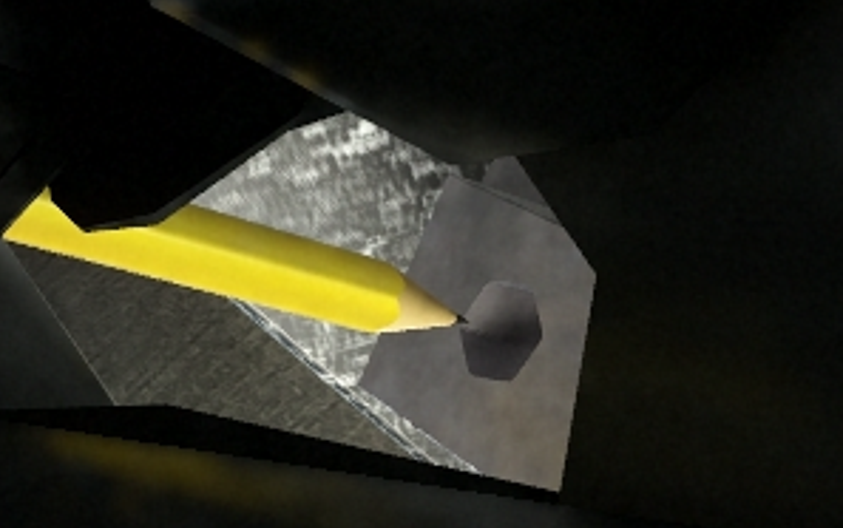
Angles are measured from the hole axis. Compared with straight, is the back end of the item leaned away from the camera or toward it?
Toward the camera
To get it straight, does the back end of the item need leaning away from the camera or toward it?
Away from the camera
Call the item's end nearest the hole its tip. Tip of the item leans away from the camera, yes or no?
Yes
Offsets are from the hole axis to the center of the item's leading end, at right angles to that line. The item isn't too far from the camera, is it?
Yes, it is.
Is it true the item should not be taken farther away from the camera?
Yes
